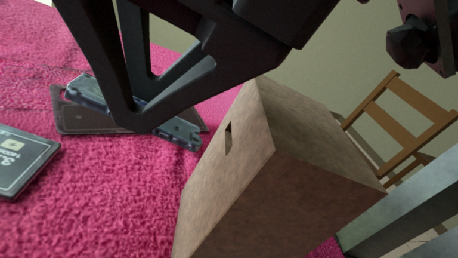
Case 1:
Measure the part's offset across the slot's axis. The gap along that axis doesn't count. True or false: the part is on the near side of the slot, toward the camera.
True

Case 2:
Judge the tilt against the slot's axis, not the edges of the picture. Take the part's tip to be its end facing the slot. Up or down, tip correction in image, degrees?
Up 4°

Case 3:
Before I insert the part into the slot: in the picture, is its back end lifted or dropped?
Lifted

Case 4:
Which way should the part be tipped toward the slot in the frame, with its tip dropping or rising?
rising

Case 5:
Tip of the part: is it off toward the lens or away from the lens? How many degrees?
Away from the lens, 4°

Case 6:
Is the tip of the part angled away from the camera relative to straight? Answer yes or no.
yes

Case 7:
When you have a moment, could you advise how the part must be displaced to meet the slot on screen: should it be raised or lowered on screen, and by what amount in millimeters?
Raised, 6.9 mm
